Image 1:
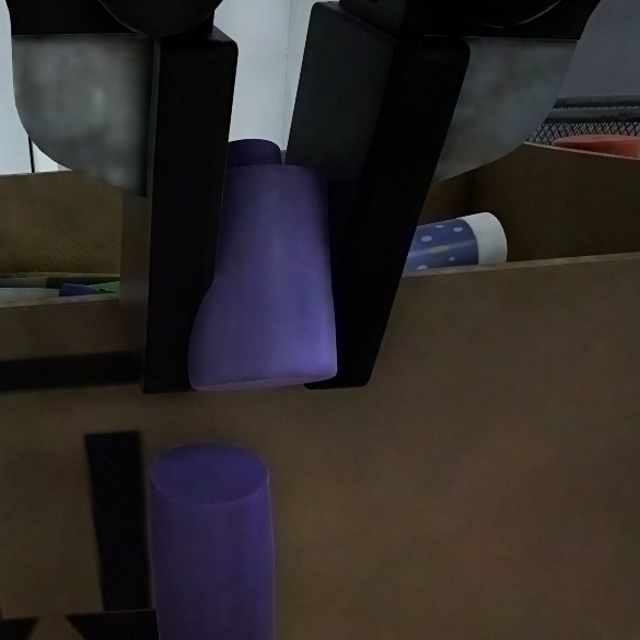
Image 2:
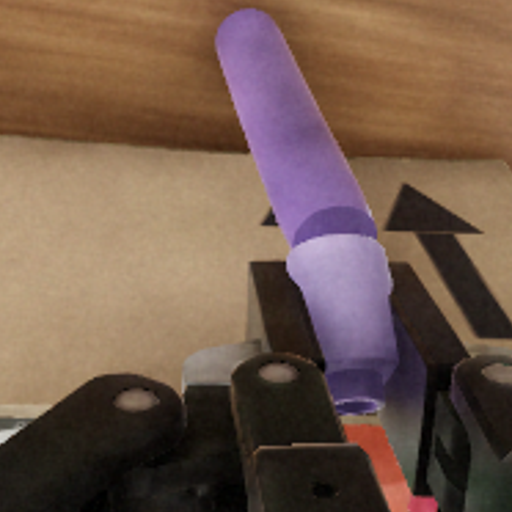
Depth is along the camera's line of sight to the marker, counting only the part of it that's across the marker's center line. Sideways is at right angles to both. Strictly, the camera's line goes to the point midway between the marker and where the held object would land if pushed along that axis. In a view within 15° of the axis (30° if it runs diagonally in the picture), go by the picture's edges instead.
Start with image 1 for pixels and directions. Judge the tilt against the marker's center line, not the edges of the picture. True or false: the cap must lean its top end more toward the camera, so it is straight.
True
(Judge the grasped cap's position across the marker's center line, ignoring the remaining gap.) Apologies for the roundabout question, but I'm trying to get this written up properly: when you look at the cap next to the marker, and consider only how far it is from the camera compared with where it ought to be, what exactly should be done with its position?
Move it farther from the camera
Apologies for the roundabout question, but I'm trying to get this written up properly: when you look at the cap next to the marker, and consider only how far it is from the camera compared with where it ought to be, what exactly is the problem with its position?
It's too close to the camera
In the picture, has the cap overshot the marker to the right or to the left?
It has overshot to the right.
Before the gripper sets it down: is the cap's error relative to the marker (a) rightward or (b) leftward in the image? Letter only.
a
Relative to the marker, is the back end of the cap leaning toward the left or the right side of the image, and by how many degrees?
Toward the left side, 4 degrees
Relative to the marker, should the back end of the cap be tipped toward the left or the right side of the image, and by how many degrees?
Toward the right side, 4 degrees
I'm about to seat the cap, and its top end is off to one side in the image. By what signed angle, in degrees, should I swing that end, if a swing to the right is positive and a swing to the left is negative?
4°
